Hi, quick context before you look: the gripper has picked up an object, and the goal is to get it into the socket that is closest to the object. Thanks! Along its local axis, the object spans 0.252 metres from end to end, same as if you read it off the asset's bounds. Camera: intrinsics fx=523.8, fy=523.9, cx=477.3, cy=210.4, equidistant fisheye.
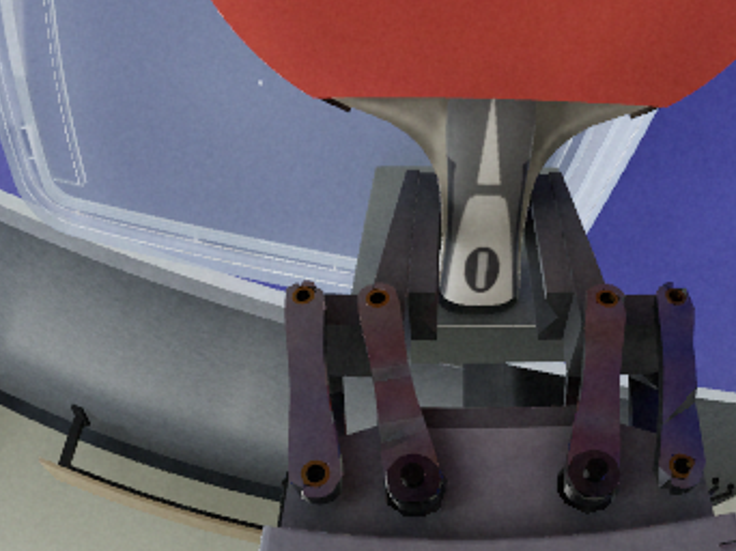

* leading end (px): [478, 281]
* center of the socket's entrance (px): [477, 290]
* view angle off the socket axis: 38.7 degrees
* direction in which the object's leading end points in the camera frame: [-0.04, 0.64, 0.77]
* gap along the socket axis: 2 mm
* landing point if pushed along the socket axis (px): [478, 285]
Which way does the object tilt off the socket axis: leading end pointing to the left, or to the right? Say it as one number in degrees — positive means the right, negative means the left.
-1.3
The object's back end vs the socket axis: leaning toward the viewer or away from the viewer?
toward
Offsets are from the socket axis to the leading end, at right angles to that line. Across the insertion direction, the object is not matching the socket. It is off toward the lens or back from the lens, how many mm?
Back from the lens, 3 mm.
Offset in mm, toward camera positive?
-3 mm
